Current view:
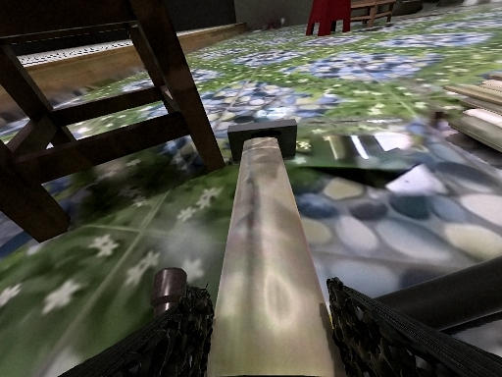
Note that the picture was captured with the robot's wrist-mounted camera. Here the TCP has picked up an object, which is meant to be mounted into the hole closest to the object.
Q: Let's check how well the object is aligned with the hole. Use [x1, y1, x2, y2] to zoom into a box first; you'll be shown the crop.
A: [200, 120, 340, 260]
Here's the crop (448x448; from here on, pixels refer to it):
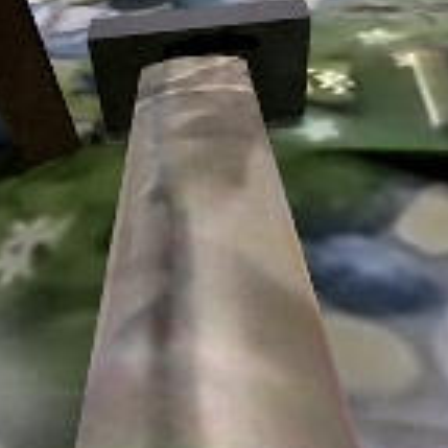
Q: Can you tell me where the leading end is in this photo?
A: [193, 66]
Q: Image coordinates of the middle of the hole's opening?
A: [210, 44]
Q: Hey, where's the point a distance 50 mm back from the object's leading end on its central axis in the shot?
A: [195, 107]
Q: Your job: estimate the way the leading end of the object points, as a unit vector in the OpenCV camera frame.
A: [0.03, -0.53, 0.85]
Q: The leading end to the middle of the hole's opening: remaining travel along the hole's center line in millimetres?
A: Unclear from this far: about 12 to 43 mm. A closer look would settle it.
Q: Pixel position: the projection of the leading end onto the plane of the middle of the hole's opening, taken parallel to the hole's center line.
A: [190, 34]
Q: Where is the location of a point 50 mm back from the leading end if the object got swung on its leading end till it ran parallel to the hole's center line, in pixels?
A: [197, 130]
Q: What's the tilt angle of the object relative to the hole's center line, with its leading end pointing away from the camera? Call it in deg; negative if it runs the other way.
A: 11
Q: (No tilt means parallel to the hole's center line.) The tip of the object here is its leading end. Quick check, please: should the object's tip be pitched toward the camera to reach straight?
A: Yes
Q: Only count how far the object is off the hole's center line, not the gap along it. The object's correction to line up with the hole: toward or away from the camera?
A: Away
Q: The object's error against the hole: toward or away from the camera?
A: Toward
